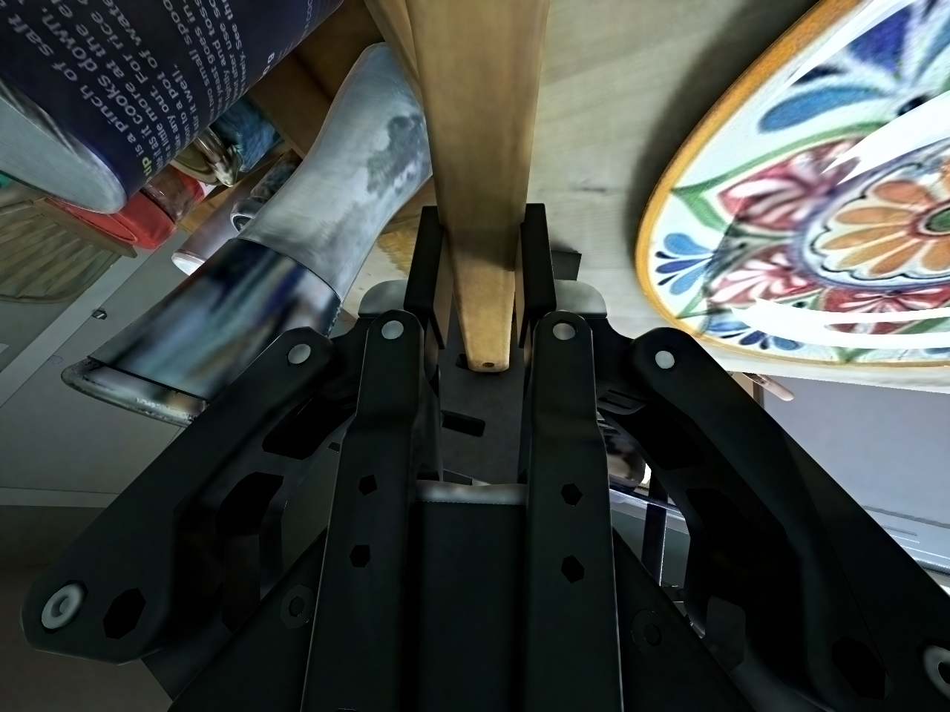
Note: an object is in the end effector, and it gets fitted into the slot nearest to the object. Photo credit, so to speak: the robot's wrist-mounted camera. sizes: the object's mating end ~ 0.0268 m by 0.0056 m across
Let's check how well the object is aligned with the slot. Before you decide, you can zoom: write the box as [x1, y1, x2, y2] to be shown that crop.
[410, 270, 550, 410]
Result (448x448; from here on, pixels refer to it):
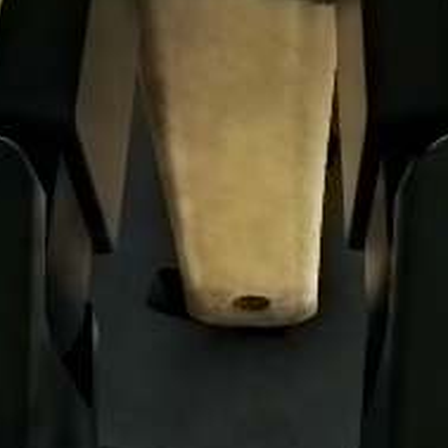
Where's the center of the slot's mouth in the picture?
(219, 301)
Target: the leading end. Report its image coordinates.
(252, 314)
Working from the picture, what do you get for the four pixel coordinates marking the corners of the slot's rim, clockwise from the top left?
(158, 264), (296, 294), (283, 340), (143, 309)
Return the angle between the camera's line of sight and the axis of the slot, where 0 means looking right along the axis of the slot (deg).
24 degrees
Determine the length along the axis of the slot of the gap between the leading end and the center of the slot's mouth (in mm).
2 mm
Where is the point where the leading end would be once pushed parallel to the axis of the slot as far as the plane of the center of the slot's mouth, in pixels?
(253, 318)
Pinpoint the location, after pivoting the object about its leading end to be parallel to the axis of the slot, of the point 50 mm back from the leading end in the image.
(224, 201)
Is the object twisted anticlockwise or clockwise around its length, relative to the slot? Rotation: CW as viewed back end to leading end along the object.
anticlockwise
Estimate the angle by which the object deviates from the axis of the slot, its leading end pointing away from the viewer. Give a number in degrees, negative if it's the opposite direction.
5
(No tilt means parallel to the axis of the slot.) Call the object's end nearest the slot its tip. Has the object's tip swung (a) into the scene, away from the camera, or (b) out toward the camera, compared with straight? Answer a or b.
a
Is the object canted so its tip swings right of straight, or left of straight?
Left
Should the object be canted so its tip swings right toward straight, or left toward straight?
Right
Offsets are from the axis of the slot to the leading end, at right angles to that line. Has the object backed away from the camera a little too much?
No
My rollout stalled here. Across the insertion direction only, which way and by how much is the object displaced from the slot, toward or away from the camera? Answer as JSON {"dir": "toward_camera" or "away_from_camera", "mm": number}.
{"dir": "toward_camera", "mm": 6}
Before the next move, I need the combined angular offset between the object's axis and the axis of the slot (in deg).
6 degrees
